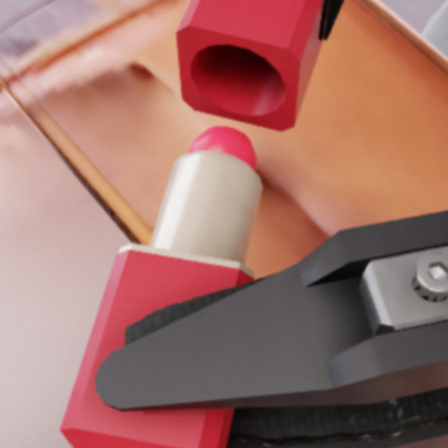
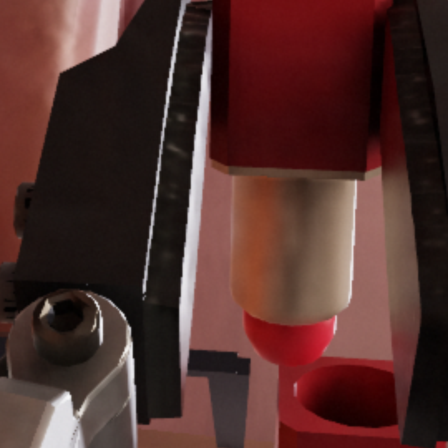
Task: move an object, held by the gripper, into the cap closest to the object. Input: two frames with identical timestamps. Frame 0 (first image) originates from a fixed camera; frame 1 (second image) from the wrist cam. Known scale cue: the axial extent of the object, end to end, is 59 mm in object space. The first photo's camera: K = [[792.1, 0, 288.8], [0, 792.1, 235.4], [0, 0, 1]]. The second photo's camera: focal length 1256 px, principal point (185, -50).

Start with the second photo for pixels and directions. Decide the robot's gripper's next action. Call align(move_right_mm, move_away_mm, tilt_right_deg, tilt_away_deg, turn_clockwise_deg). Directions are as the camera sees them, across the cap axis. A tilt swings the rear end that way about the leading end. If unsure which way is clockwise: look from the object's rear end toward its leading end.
align(9.3, 0.3, 1, 5, 0)
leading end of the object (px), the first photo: (228, 135)
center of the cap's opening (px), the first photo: (237, 81)
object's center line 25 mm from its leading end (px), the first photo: (196, 258)
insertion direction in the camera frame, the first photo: [0.26, -0.82, 0.51]
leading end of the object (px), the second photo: (287, 357)
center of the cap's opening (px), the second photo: (358, 394)
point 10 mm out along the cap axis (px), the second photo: (362, 321)
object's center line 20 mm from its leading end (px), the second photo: (292, 215)
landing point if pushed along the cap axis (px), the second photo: (286, 388)
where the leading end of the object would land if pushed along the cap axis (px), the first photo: (236, 117)

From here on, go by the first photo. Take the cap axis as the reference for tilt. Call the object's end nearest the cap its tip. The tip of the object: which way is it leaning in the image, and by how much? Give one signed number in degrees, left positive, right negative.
5°

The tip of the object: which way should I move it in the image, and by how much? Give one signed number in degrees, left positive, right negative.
-5°

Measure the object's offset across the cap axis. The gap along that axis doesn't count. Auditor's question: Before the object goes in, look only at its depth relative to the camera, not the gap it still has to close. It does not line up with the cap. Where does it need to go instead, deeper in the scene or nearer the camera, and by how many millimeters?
Nearer the camera, 9 mm

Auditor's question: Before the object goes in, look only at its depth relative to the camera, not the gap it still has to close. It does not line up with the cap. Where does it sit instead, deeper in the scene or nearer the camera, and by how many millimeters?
Deeper in the scene, 9 mm
